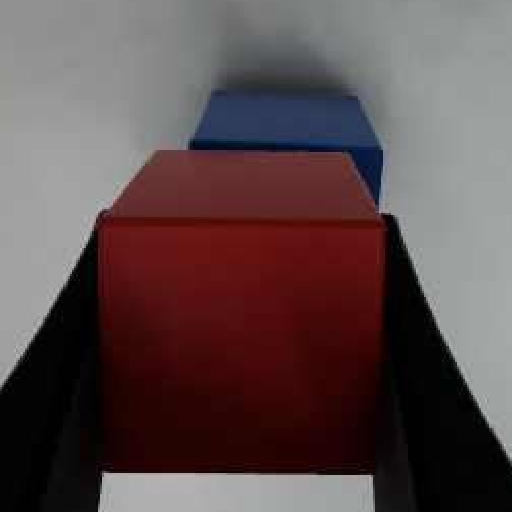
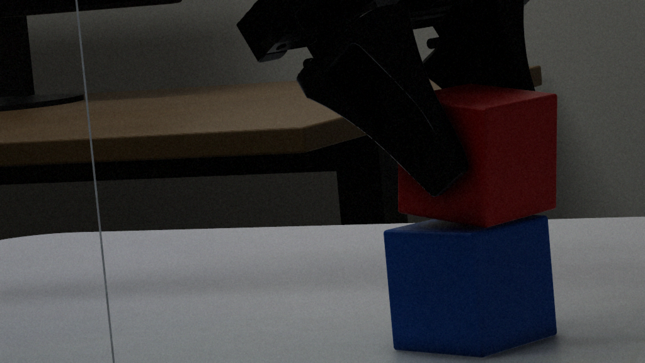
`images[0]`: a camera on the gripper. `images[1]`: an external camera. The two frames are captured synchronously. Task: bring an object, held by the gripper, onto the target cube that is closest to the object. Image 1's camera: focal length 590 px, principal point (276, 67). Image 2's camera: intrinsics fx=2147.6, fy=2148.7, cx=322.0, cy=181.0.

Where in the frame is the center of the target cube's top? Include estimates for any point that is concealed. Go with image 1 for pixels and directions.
(281, 234)

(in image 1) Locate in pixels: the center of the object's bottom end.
(251, 239)

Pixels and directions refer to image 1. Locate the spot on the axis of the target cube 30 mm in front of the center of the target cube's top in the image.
(281, 307)

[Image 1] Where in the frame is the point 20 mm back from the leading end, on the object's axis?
(247, 276)

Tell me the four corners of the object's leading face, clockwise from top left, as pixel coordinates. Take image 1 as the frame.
(154, 148), (349, 150), (344, 327), (155, 325)

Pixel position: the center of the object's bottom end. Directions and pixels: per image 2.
(477, 211)

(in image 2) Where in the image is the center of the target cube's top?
(465, 222)

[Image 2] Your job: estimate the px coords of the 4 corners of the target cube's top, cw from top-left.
(381, 230), (459, 212), (549, 214), (472, 233)

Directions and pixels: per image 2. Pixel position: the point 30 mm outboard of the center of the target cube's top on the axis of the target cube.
(459, 149)

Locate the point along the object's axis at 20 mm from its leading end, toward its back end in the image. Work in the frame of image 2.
(477, 163)

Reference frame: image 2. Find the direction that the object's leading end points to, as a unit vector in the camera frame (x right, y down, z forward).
[0.01, 0.98, 0.20]

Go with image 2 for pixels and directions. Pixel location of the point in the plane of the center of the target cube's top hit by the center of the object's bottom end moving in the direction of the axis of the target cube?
(478, 219)

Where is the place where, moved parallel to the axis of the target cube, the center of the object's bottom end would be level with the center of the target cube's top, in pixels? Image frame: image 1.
(251, 232)

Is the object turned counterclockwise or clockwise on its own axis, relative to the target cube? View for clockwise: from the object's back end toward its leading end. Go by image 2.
counterclockwise

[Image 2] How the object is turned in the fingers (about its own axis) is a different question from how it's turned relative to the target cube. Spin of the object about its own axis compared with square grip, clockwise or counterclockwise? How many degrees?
1 degree counterclockwise

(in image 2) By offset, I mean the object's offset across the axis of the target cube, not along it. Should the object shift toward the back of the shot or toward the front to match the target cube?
Toward the front

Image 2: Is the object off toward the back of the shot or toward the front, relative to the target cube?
Toward the back

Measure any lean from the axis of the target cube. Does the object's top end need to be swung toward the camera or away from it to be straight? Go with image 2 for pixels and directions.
The top end needs to be swung away from the camera.

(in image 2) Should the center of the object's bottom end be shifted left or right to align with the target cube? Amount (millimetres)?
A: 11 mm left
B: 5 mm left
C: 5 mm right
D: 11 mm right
B

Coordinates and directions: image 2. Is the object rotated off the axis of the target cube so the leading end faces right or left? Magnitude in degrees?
5 degrees left

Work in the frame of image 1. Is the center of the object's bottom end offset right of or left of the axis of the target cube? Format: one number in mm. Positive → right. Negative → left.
-8
